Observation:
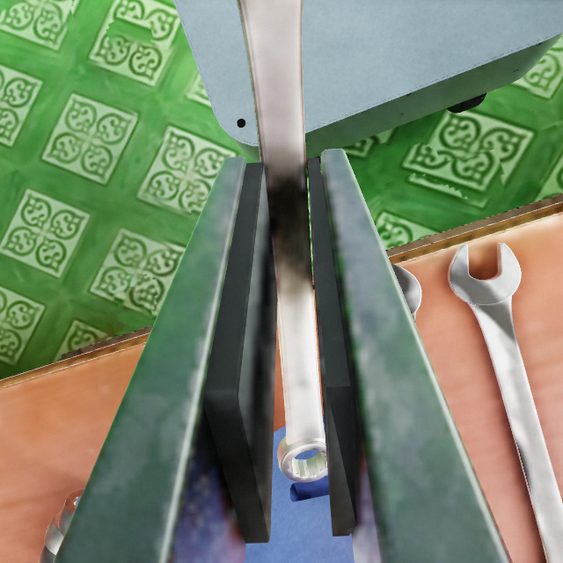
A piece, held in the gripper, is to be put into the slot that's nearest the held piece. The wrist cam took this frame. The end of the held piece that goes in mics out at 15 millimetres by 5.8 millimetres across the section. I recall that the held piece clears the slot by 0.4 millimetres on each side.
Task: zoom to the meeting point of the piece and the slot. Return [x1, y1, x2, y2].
[110, 263, 410, 563]
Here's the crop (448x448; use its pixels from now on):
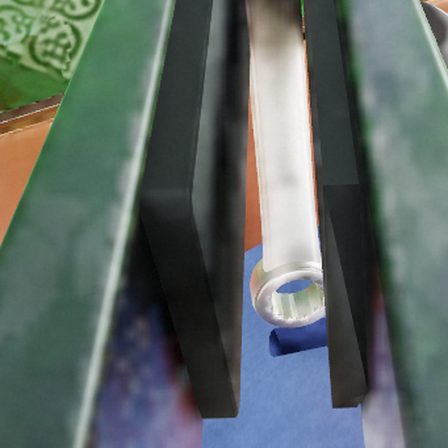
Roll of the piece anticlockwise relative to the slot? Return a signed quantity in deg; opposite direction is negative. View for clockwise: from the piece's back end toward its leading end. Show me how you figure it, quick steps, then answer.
Across its leading end, its midline runs from [271, 320] to [321, 311]
Matched to the slot, that would run from [271, 317] to [322, 315]
So it's rolled about 9° anticlockwise
Answer: 9
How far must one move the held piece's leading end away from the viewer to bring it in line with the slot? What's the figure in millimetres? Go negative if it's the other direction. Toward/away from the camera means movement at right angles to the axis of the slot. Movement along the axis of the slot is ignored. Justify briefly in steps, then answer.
Leading end at [296, 316], slot at [309, 335]
Gap along the axis ≈ 9.3 mm
Pushed straight in, it lands at [311, 352]
Its miss has a component of 17.1 px toward the viewer
Scale that way ≈ 4.35 px/mm
Offset = 17.1 / 4.35 = 3.9 mm
Answer: 3.9
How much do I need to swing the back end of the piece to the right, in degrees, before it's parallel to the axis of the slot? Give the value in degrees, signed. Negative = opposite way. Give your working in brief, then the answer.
Leading end at [296, 316]
50 mm back along its center line: [275, 78]
If it were straight, that would be at [200, 76]
The difference has a component of 67.3 px to the right
At about 6.87 px/mm, that's 67.3 / 6.87 = 9.8 mm
Its back end leans asin(9.8 / 50) = 11° that way, so its leading end points to the left
Answer: -11
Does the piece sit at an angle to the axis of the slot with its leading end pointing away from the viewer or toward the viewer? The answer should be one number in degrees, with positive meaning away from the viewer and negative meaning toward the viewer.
8
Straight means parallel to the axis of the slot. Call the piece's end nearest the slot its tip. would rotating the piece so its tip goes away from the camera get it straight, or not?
no
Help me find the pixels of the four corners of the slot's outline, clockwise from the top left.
[269, 329], [348, 312], [351, 340], [268, 358]
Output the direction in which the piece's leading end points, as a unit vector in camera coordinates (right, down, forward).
[0.09, 0.88, 0.47]
